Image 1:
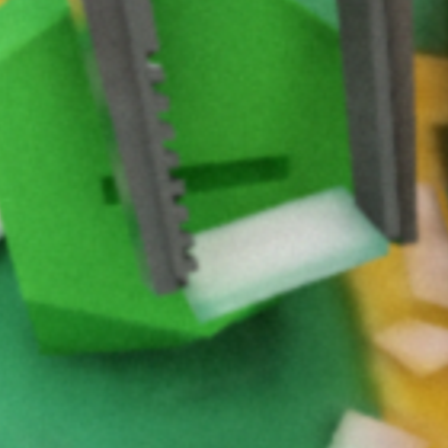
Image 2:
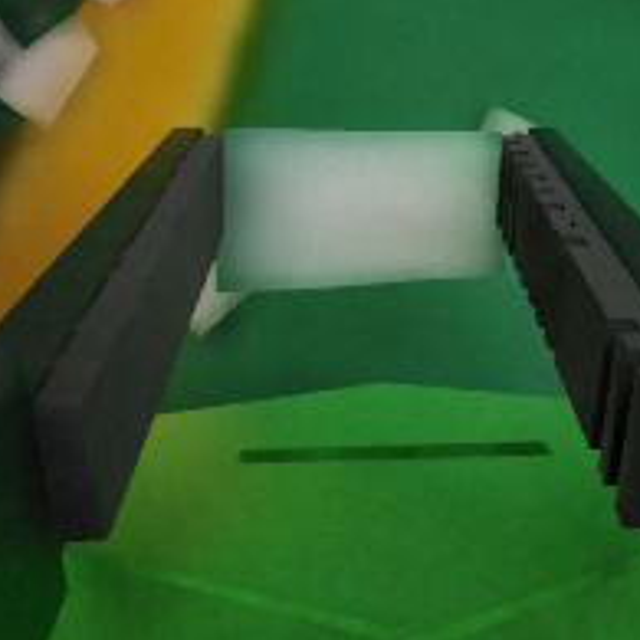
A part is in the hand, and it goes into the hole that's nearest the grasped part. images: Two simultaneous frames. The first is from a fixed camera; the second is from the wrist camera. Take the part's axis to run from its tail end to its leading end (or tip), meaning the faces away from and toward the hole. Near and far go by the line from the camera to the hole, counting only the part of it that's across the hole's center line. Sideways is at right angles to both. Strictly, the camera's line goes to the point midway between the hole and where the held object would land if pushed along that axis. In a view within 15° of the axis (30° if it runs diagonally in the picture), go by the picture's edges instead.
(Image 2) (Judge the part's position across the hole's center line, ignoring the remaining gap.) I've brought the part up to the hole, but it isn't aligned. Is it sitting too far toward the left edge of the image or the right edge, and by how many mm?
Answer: The left edge, 3.7 mm

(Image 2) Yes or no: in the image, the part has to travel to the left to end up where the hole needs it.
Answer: No

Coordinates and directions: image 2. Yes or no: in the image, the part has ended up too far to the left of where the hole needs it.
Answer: Yes

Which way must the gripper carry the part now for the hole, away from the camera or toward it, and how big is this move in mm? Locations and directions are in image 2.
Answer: Away from the camera, 2.0 mm.
